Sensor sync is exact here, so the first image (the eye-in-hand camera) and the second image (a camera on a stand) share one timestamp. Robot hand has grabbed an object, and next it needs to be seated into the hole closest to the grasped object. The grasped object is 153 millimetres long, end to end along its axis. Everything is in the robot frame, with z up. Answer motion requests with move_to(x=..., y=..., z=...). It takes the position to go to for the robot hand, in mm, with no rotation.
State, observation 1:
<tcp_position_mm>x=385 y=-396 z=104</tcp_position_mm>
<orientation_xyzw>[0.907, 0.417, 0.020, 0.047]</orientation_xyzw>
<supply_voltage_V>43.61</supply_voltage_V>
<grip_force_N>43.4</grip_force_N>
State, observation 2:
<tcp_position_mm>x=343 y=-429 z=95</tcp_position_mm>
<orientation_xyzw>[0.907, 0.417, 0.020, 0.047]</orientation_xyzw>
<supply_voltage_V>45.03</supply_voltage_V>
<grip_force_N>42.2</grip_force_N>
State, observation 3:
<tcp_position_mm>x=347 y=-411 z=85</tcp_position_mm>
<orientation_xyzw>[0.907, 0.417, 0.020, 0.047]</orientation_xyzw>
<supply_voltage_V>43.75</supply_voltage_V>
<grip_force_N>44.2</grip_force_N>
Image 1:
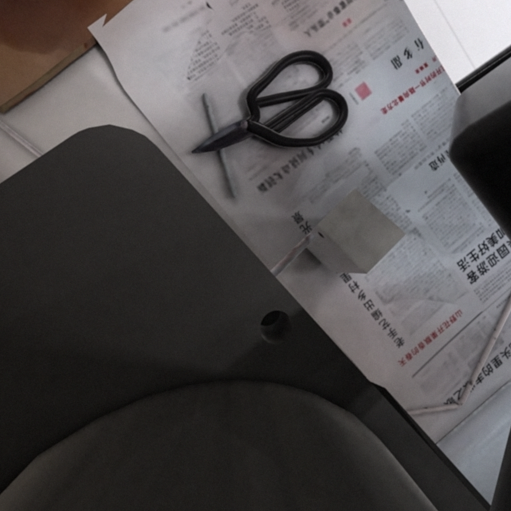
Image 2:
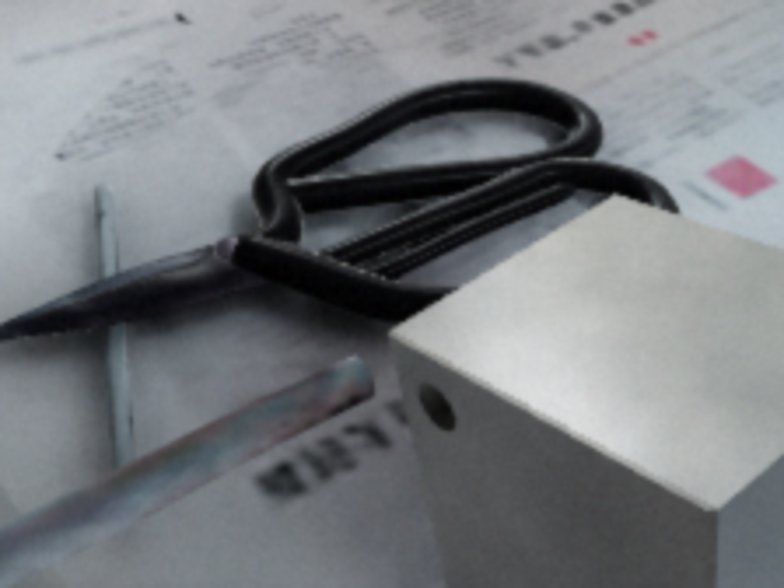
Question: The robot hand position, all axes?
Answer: x=347 y=-411 z=85
